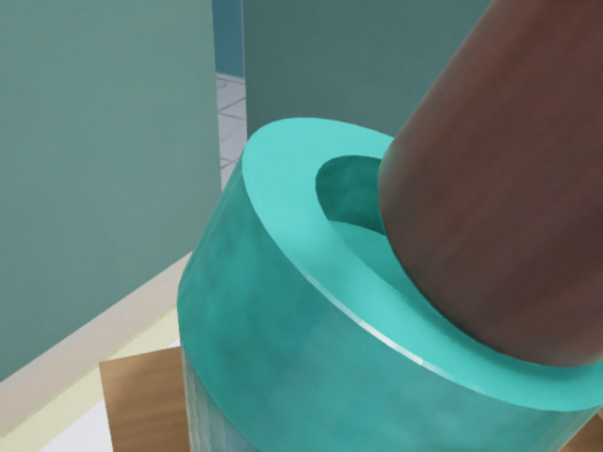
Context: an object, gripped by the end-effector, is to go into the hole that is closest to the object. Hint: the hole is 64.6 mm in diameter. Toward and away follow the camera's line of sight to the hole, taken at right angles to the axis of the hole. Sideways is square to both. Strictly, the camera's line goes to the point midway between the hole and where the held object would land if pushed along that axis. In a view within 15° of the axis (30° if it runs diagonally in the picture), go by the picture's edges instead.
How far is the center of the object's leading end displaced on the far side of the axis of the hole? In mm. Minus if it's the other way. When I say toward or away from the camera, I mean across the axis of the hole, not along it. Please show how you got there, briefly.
Leading end at (501, 240), hole at (439, 238)
Gap along the axis ≈ 10.3 mm
Pushed straight in, it lands at (475, 275)
Its miss has a component of 9.6 px towards the camera
Scale that way ≈ 1.8 px/mm
Offset = 9.6 / 1.8 = 5.3 mm
Answer: -5.3

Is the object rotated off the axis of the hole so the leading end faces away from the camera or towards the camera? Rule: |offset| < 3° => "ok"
Away
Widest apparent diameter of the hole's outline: 284 px
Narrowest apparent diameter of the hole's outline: 115 px
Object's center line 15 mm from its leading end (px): (544, 198)
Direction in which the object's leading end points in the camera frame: [-0.39, 0.59, 0.71]
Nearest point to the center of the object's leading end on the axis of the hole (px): (463, 203)
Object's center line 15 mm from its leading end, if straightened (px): (542, 186)
